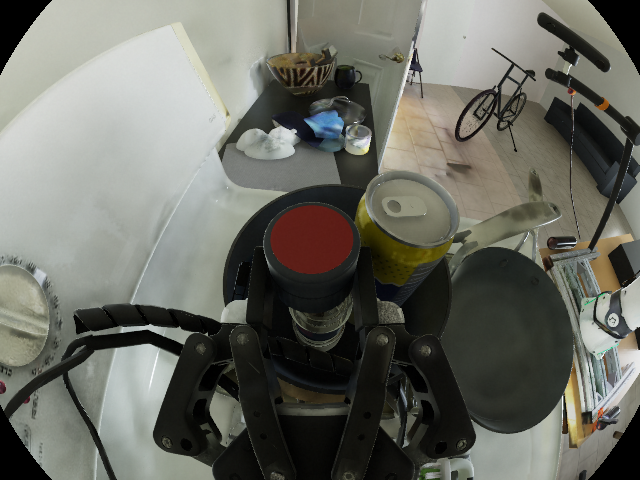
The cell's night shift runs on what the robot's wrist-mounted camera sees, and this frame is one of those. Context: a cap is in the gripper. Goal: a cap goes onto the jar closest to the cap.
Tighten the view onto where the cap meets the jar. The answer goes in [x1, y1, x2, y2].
[210, 210, 360, 360]
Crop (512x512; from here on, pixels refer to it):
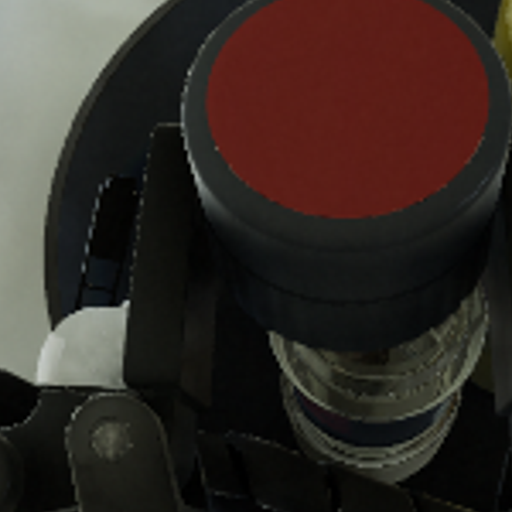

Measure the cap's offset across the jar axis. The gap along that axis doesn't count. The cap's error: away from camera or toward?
Away from the camera.

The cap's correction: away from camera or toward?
Toward the camera.
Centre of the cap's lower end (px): (350, 216)
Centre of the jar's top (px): (379, 286)
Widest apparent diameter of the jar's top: 193 px
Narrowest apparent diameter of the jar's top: 178 px
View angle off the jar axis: 21°
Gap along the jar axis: 18.3 mm
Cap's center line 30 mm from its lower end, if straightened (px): (349, 109)
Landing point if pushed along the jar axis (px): (351, 263)
